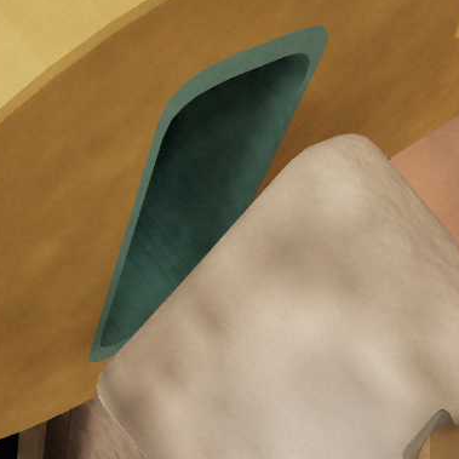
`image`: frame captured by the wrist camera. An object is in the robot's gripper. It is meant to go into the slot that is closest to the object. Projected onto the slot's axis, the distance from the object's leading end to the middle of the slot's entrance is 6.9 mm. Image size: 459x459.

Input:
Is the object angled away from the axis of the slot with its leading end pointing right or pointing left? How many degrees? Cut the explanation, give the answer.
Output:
0 deg

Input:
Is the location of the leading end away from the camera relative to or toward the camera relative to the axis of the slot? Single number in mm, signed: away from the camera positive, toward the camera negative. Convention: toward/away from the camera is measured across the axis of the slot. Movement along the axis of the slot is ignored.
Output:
2

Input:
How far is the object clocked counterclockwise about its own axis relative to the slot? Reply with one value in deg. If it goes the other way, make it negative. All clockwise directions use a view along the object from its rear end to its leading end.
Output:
-19

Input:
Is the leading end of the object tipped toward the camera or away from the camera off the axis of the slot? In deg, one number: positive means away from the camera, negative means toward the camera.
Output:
-7

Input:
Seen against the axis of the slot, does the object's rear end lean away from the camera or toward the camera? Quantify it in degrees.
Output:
away, 7 deg

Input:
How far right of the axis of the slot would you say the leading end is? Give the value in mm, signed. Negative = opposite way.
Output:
-2

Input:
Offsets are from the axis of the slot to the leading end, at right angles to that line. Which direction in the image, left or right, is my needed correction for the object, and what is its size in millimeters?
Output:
Right, 2 mm

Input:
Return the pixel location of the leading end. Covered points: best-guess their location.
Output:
x=210, y=258

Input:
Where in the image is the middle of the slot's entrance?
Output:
x=192, y=219

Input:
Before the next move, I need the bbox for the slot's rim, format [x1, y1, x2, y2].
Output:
[91, 41, 322, 358]

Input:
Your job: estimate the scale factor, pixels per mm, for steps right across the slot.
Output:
5.8

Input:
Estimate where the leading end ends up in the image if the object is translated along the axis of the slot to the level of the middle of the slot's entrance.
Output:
x=187, y=229

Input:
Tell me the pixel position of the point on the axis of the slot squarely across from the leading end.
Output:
x=216, y=249

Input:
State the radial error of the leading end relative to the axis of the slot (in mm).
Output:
3 mm
